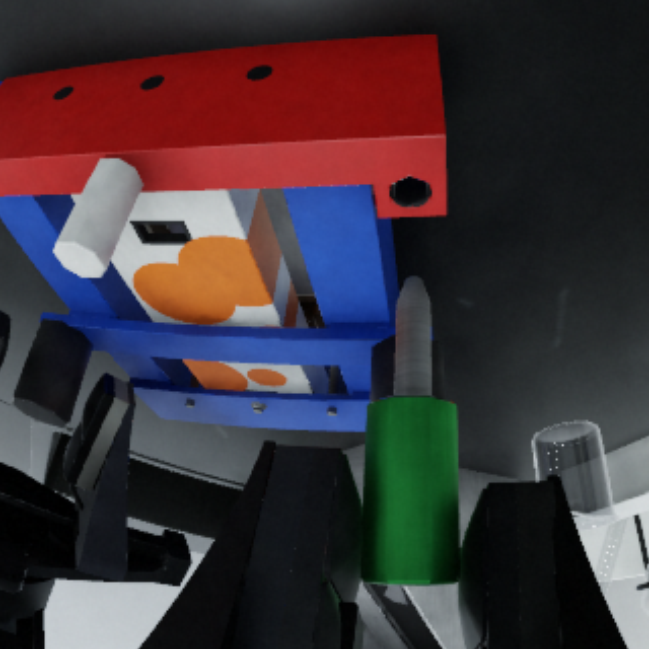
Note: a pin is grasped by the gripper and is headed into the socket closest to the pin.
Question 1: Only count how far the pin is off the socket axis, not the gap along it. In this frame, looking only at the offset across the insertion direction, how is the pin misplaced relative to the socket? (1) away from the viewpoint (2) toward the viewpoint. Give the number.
2
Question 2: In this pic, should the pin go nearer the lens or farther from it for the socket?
Farther
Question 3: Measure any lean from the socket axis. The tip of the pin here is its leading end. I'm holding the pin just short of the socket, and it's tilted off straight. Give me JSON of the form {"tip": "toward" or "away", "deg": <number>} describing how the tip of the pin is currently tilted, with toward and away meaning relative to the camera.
{"tip": "toward", "deg": 6}
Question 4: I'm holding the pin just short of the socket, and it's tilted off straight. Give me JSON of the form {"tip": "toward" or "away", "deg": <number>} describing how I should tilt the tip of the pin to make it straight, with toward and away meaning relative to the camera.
{"tip": "away", "deg": 6}
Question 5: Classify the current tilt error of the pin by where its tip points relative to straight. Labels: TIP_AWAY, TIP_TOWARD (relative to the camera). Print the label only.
TIP_TOWARD
